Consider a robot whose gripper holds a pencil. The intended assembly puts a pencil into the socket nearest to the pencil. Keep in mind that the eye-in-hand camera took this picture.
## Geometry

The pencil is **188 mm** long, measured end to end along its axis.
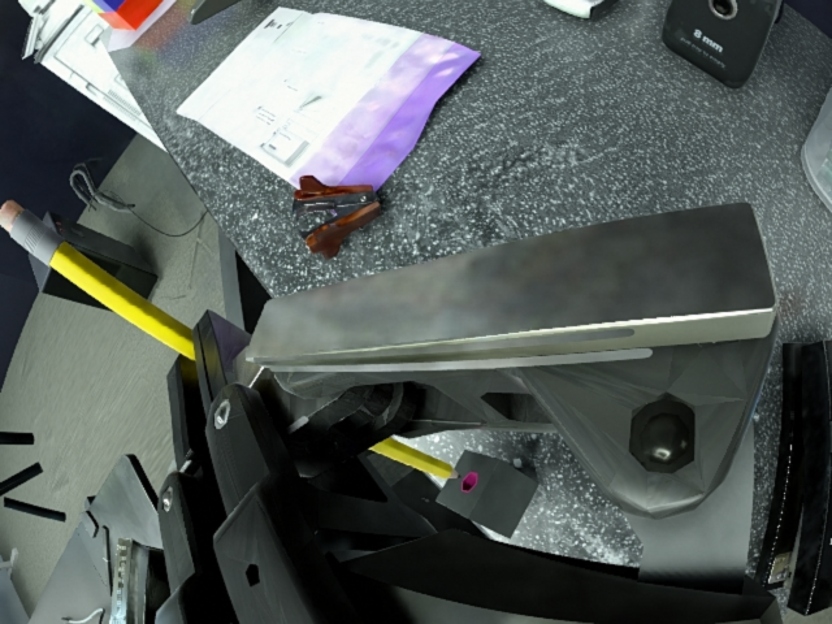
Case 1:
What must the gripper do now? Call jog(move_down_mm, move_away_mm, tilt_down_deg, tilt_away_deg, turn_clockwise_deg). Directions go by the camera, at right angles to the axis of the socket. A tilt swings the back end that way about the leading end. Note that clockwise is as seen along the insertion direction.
jog(-0.1, -0.4, -5, 22, 0)
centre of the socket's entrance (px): (469, 482)
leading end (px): (460, 477)
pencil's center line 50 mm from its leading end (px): (385, 445)
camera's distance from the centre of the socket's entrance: 18.4 cm
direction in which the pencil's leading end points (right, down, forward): [0.62, 0.52, 0.59]
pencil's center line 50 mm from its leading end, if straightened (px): (371, 421)
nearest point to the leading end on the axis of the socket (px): (461, 477)
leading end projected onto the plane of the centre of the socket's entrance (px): (468, 481)
